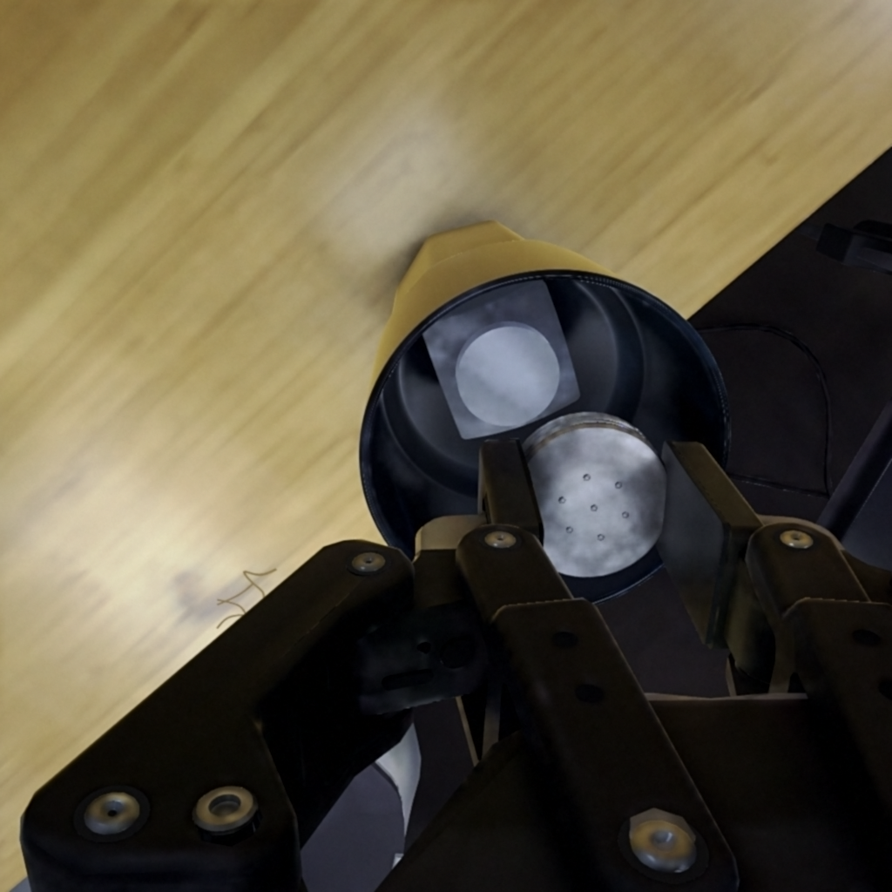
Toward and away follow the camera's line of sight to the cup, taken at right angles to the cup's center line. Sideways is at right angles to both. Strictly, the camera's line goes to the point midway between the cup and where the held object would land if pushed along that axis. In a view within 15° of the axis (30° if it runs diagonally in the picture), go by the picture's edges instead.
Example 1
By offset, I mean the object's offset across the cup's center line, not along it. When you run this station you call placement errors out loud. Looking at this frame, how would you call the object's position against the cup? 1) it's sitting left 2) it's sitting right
2
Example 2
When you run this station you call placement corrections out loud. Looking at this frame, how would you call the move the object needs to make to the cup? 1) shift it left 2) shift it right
1
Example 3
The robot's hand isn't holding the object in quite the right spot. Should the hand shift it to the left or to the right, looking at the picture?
It should shift it to the left.
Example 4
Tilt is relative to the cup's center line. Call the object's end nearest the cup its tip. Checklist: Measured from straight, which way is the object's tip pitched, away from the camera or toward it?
The tip is pitched 6.2° away from the camera.
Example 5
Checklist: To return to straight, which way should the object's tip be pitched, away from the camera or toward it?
The tip should be pitched 6.2° toward the camera.
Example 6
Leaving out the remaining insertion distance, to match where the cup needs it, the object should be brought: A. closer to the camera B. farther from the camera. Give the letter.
A
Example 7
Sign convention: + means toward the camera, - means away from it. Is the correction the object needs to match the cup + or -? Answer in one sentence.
The correction is +.
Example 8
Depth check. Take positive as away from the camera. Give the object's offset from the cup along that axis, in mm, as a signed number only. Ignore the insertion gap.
+3.5
